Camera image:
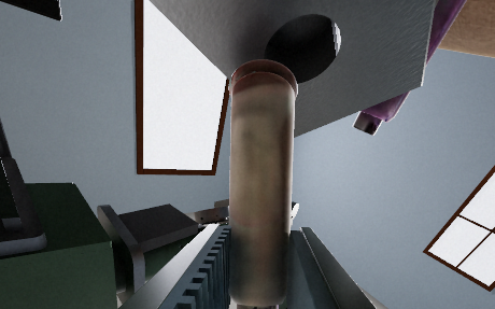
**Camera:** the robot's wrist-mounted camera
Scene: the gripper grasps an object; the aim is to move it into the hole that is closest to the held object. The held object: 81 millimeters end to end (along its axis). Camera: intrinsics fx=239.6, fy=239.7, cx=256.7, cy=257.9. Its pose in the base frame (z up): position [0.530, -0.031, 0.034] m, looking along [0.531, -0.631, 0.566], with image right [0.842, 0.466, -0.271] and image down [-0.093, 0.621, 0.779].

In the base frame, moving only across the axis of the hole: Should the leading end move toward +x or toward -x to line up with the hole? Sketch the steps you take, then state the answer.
Move to the right ≈ 13.8 mm, along [0.72, 0.50, -0.48]
Move further from the camera ≈ 0.8 mm, along [0.69, -0.52, 0.50]
x: 13.8 × 0.72 + 0.8 × 0.69 = 10.5 mm
Final answer: +x

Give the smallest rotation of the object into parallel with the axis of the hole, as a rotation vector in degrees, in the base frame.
[-5, 5, -5]

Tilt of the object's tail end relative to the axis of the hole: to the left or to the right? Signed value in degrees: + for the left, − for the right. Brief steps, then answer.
Leading end at [263, 87]
50 mm back along its center line: [259, 234]
If it were straight, that would be at [282, 232]
The difference has a component of 22.7 px to the left
At about 2.96 px/mm, that's 22.7 / 2.96 = 7.7 mm
Its tail end leans asin(7.7 / 50) = 9° that way, so its leading end points to the right
Final answer: 9

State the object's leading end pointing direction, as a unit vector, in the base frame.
[0.13, -0.62, -0.77]

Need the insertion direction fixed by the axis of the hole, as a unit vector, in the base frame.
[0.00, -0.69, -0.72]
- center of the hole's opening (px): [301, 54]
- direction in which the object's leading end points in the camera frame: [0.03, -1.00, 0.02]
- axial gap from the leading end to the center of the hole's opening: 8.0 mm
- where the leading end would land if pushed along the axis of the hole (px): [260, 65]
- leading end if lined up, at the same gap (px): [304, 78]
